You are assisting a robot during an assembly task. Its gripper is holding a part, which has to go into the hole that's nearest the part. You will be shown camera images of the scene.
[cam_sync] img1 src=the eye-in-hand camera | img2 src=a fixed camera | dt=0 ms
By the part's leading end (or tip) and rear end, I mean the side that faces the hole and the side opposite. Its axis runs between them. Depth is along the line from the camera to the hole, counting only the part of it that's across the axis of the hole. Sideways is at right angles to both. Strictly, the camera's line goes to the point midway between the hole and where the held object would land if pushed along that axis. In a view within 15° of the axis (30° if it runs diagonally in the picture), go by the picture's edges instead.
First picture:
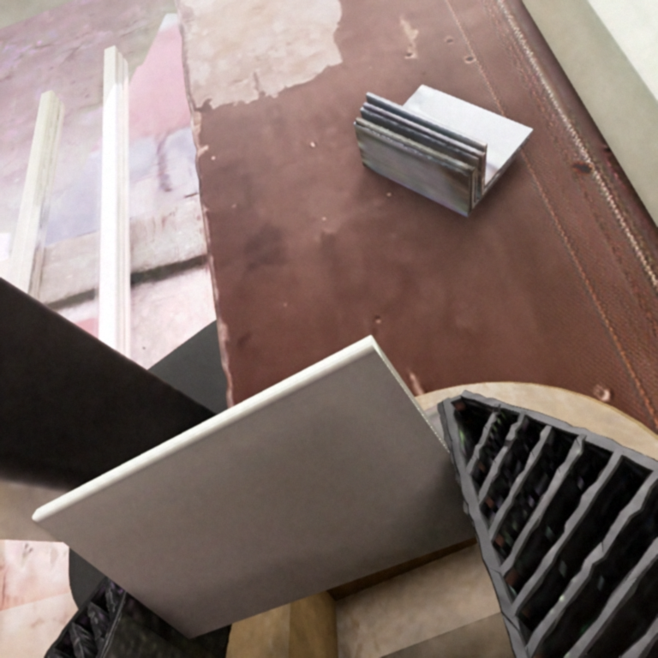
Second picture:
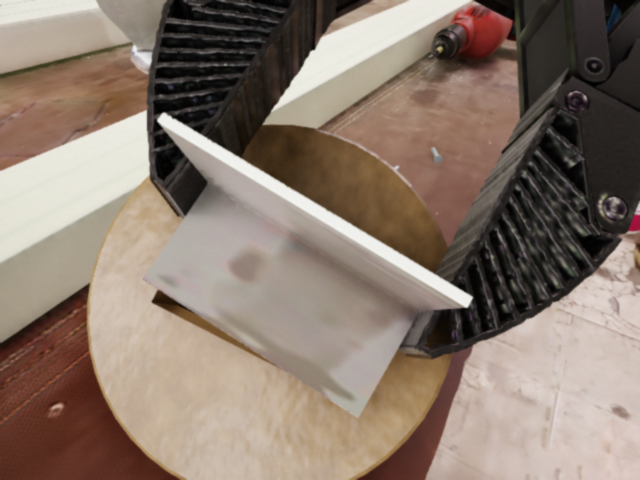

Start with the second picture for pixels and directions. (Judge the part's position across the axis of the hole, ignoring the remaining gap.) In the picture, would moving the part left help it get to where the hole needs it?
Yes
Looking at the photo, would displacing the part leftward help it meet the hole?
Yes
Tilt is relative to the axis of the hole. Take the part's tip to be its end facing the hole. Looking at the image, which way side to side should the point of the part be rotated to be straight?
Right
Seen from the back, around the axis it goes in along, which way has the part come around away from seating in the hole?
Clockwise
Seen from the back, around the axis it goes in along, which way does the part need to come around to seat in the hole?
Counterclockwise
